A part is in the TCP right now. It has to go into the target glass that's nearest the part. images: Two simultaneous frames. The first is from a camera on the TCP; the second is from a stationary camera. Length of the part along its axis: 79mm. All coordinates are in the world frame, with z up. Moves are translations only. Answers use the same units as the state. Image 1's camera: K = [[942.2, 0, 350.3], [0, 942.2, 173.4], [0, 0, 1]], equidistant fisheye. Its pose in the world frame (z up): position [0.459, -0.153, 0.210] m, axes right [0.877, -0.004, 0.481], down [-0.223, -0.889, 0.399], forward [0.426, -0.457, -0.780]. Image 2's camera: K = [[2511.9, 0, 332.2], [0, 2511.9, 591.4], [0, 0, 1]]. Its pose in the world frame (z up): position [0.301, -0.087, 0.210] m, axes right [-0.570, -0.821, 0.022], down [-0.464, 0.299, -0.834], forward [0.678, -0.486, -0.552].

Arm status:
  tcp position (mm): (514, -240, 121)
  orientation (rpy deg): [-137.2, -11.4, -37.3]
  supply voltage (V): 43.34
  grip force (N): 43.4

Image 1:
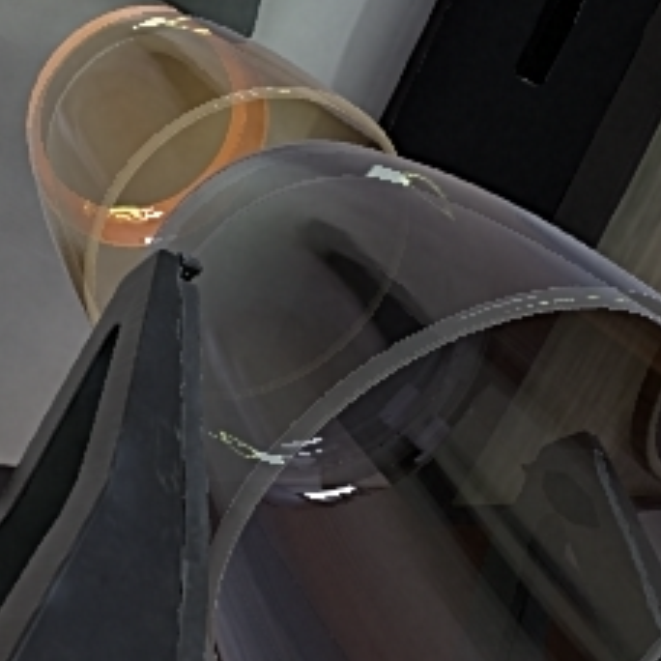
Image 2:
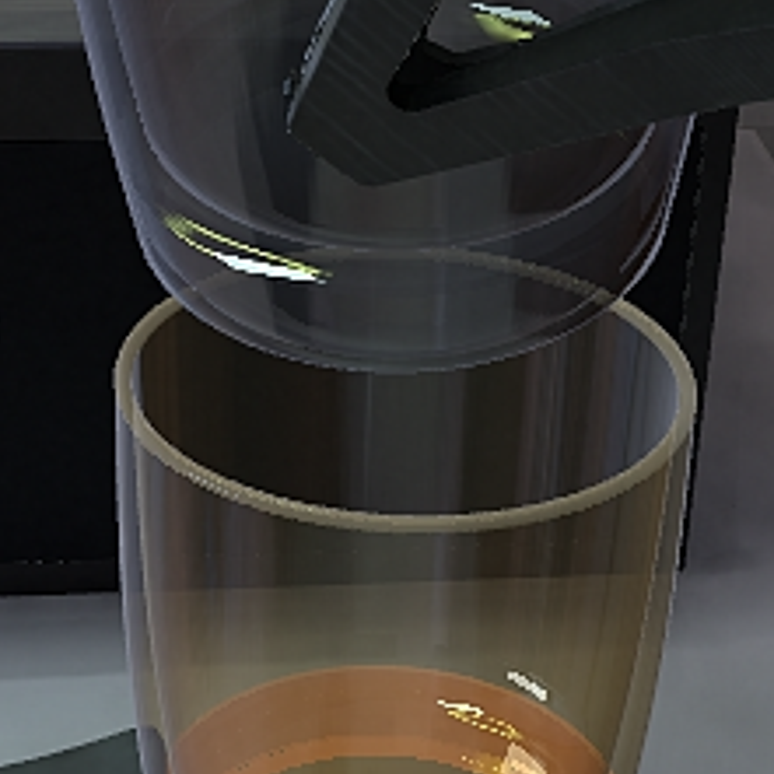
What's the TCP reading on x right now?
514
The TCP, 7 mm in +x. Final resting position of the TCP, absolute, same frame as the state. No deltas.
(521, -240, 121)
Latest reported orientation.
[-137.2, -11.4, -37.3]
